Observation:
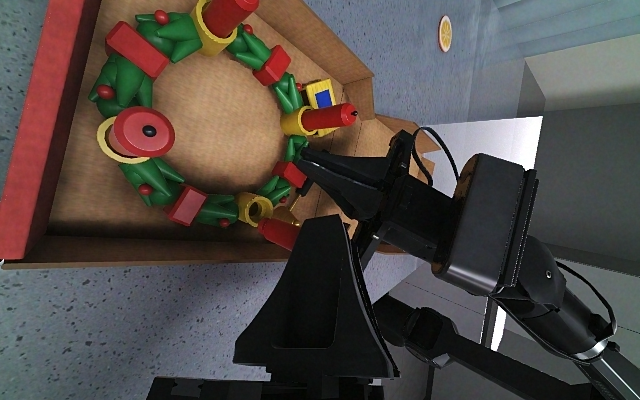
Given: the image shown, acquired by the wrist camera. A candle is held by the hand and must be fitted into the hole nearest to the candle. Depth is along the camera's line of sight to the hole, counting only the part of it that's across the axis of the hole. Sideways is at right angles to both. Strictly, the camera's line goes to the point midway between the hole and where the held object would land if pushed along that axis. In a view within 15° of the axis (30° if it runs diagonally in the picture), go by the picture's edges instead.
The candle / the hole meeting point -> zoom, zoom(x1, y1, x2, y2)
zoom(220, 170, 320, 270)
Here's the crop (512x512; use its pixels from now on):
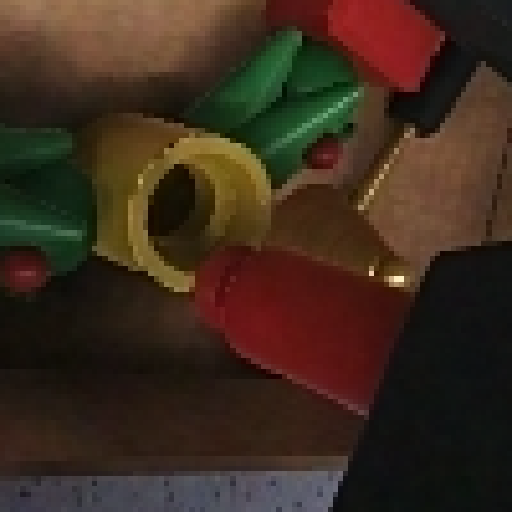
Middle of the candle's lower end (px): (223, 282)
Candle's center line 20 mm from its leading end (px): (319, 323)
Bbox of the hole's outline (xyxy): [147, 153, 258, 274]
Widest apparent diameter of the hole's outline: 125 px
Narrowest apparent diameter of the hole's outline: 108 px
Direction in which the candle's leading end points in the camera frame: [-0.77, -0.20, 0.60]
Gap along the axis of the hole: 13 mm
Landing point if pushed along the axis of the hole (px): (180, 263)

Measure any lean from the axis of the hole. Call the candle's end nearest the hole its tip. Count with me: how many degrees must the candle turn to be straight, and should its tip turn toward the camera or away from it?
8.8 degrees, away from the camera.

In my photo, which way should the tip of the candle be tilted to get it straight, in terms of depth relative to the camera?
Away from the camera

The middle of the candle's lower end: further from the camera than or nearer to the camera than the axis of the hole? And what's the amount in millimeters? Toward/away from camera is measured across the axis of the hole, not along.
0 mm
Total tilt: 8.8°
